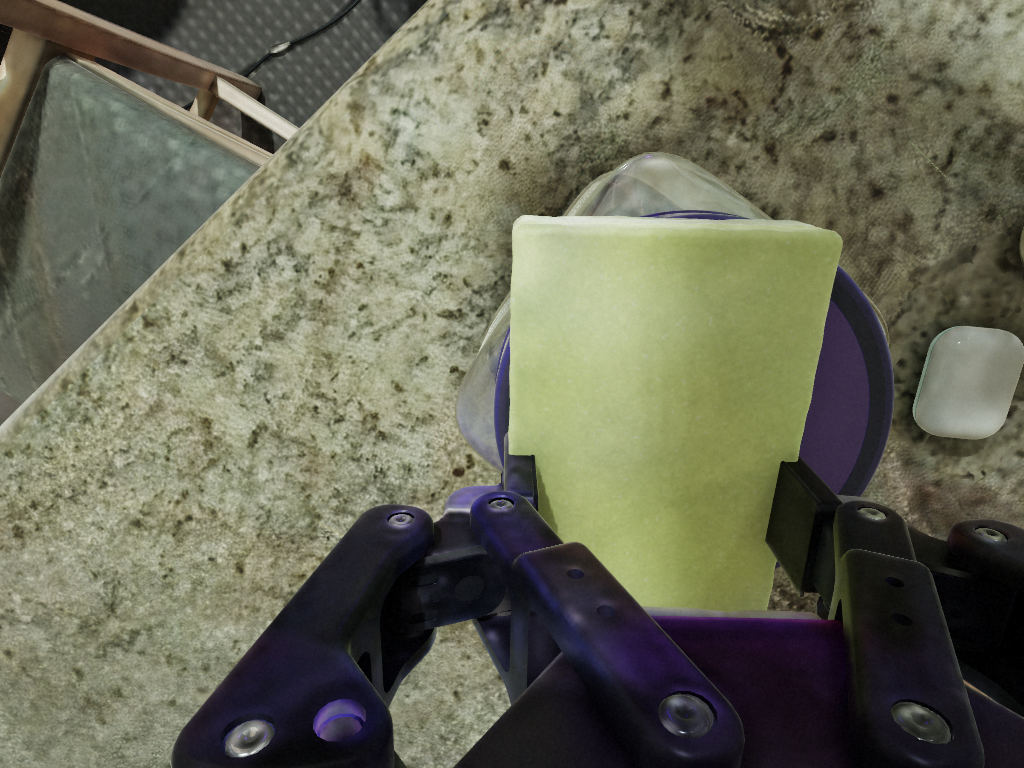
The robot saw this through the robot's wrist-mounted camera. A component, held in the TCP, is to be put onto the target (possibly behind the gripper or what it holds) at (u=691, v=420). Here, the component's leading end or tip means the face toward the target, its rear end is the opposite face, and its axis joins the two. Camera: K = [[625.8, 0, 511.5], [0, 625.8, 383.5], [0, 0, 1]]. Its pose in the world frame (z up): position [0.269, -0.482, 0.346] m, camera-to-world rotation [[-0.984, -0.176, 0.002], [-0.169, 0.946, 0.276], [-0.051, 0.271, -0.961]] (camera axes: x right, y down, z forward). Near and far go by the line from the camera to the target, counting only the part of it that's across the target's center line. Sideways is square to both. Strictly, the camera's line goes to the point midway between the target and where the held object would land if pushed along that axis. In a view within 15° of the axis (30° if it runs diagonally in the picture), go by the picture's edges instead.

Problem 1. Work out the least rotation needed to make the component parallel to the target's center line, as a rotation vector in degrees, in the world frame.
[5, 3, 0]

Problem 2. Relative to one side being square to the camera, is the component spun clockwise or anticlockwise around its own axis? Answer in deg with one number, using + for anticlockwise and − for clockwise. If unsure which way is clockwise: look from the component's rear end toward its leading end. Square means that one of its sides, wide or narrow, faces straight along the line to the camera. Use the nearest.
-23

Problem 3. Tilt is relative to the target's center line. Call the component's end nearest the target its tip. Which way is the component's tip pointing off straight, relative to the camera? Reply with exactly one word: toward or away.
toward

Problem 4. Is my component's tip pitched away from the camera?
No.

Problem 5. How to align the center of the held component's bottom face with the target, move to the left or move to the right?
Right

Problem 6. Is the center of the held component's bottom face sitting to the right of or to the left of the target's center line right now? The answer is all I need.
Left

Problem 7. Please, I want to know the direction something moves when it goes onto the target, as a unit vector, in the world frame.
[0.00, 0.00, -1.00]

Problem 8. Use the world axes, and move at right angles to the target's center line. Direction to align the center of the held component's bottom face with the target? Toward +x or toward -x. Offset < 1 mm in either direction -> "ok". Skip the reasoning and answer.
-x

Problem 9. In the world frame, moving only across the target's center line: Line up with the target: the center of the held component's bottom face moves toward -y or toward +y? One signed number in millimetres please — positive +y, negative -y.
-3.4
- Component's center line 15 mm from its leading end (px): (647, 463)
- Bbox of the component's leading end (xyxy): [507, 213, 805, 611]
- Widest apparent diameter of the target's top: 403 px
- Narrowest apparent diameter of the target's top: 368 px
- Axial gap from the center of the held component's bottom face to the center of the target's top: 12.5 mm
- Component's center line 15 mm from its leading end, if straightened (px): (645, 458)
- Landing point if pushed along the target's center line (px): (631, 421)
